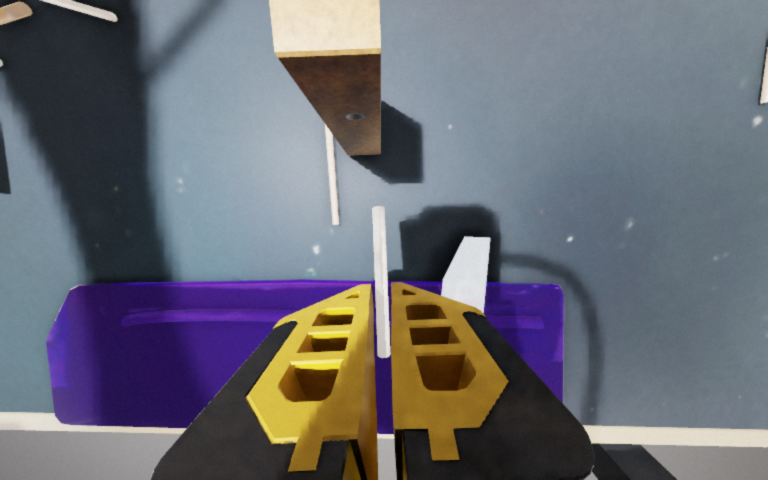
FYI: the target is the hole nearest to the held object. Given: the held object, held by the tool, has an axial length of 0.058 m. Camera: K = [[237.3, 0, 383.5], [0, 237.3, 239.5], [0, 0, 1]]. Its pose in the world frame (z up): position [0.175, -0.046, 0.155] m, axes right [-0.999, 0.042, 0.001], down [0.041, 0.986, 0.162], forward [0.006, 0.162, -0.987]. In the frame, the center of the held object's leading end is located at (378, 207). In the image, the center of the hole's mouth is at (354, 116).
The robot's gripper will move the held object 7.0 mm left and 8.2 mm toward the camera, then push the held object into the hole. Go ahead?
Not yet. Swing the held object's rear end 13 degrees away from the camera, pivoting on its leading end. Then make that move, and guide it straight in.
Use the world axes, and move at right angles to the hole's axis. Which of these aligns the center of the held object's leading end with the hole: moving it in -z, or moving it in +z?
+z
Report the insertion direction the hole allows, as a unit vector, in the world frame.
[0.00, -1.00, 0.00]
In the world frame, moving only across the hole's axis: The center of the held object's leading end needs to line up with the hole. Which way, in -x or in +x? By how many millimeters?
6.5 mm +x
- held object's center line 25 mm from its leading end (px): (380, 270)
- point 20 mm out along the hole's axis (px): (358, 176)
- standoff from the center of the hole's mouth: 31.3 mm
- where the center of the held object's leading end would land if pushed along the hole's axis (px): (374, 124)
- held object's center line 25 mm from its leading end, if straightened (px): (381, 267)
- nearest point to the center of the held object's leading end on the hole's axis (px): (360, 208)
